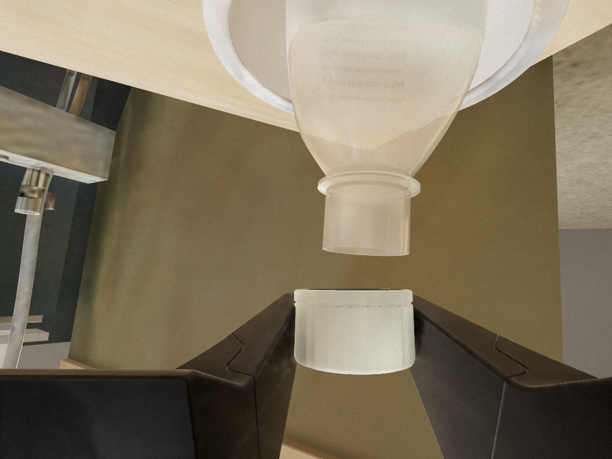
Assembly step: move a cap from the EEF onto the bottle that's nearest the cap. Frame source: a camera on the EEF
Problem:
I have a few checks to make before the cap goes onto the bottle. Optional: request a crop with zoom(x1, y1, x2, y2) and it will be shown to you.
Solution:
zoom(220, 160, 450, 390)
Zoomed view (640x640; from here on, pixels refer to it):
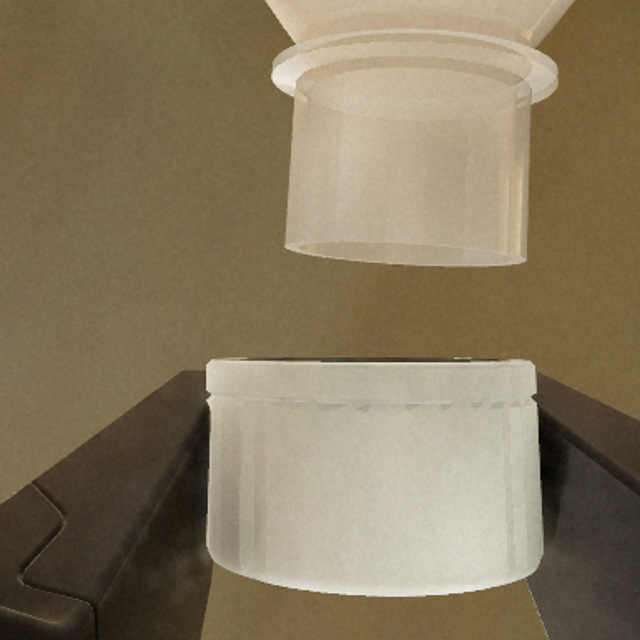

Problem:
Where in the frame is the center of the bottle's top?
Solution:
(403, 255)

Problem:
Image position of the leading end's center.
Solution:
(367, 359)

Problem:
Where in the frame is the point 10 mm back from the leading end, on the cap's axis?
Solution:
(369, 461)

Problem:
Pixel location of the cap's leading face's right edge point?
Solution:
(533, 360)

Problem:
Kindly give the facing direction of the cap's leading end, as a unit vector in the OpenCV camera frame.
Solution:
[0.00, -0.99, 0.15]

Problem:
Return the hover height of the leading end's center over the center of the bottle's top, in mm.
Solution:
11.0

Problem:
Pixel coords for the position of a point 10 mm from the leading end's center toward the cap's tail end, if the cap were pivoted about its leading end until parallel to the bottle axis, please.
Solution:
(361, 461)

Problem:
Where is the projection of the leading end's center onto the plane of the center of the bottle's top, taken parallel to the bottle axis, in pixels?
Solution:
(373, 250)

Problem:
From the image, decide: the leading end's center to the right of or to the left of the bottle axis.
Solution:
left

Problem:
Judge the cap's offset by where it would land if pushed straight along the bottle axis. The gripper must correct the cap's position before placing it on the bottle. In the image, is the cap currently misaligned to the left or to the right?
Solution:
To the left

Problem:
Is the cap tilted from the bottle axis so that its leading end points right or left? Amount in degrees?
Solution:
4° left

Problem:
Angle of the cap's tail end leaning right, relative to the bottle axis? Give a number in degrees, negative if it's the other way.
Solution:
+4
